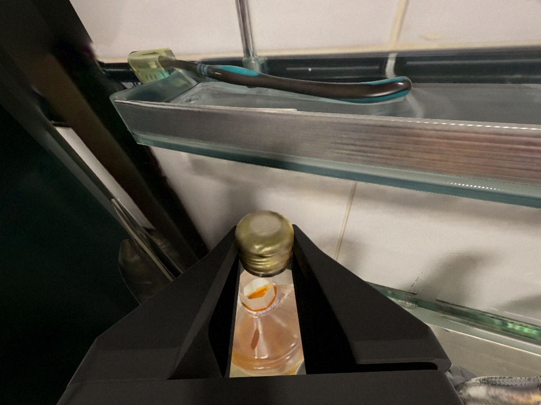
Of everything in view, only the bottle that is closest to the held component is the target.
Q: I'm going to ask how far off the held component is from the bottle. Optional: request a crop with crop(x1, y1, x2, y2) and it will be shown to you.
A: crop(210, 210, 340, 340)
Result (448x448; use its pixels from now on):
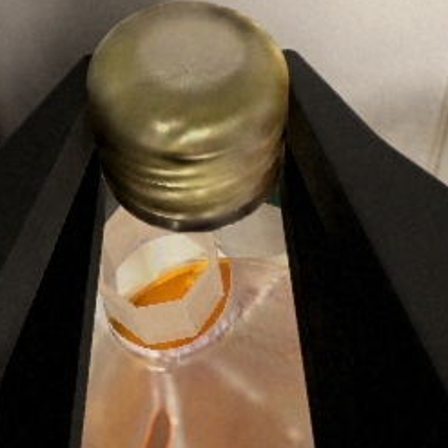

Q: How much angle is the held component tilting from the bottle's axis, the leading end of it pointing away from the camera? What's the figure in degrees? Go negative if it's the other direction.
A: +2

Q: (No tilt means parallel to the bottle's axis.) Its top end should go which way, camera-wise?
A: Away from the camera.

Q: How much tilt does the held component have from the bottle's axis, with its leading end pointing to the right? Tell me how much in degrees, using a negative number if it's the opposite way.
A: -6

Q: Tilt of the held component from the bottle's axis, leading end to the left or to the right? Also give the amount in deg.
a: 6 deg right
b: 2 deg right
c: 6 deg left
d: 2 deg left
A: c
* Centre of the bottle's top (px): x=154, y=248
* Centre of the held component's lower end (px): x=192, y=144
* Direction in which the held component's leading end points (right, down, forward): [-0.01, 0.69, 0.72]
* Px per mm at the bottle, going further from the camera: 5.3
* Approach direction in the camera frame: [0.10, 0.70, 0.71]

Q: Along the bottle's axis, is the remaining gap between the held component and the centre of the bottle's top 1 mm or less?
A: No
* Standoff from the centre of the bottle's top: 29.9 mm
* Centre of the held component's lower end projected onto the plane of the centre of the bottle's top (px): x=211, y=230
